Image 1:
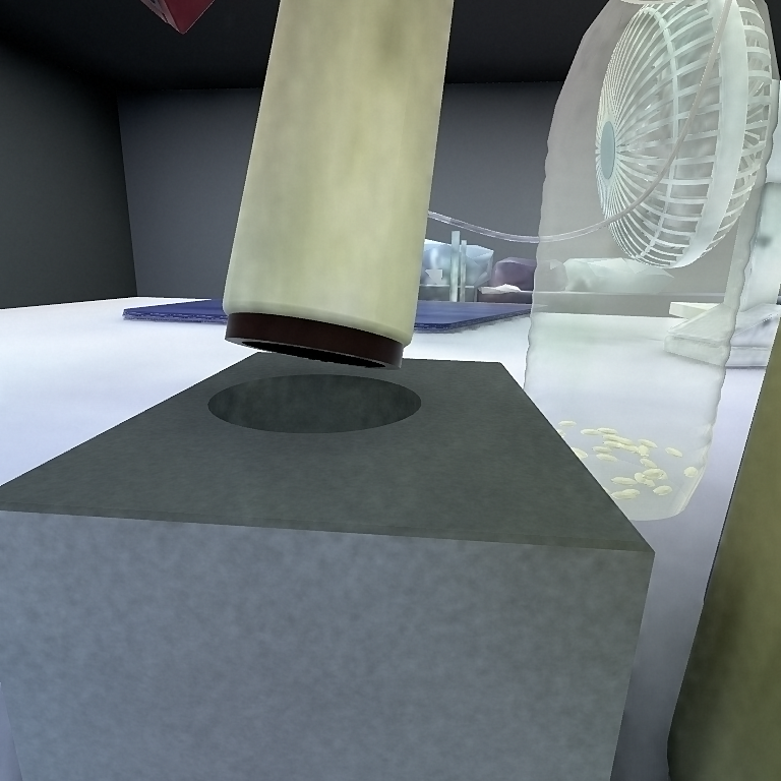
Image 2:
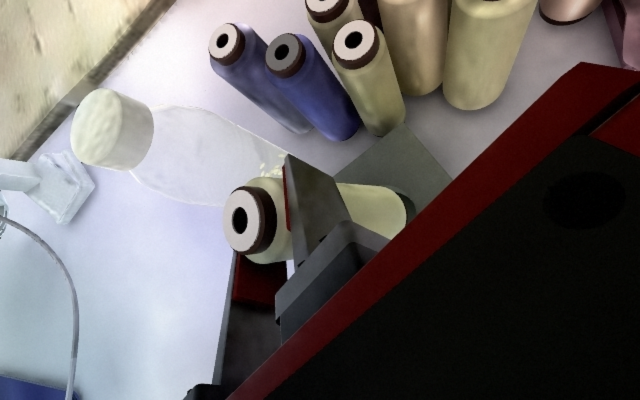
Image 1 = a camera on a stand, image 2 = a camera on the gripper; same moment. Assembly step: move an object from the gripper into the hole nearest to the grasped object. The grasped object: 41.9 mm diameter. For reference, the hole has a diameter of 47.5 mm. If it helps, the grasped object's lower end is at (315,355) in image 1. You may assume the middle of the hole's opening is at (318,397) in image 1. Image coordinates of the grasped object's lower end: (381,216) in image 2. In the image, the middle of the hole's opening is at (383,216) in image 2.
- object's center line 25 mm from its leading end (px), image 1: (332,246)
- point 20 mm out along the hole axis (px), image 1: (317,310)
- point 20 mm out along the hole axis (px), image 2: (378,214)
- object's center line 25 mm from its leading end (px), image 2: (363,216)
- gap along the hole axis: 9.9 mm
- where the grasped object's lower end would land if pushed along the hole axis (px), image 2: (383,216)
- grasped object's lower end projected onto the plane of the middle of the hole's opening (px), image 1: (315,397)
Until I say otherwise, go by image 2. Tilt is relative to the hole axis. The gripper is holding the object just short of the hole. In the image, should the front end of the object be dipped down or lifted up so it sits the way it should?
down
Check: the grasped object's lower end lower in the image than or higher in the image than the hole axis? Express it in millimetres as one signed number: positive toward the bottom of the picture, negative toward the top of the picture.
0.5
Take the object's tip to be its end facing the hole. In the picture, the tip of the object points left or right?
right
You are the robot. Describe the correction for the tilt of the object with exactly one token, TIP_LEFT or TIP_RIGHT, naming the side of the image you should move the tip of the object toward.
TIP_LEFT
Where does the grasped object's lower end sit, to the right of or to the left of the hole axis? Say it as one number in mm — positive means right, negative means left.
0.4
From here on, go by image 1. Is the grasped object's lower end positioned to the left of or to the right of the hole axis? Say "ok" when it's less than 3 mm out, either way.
ok
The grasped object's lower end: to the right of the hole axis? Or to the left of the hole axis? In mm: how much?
left, 0.6 mm
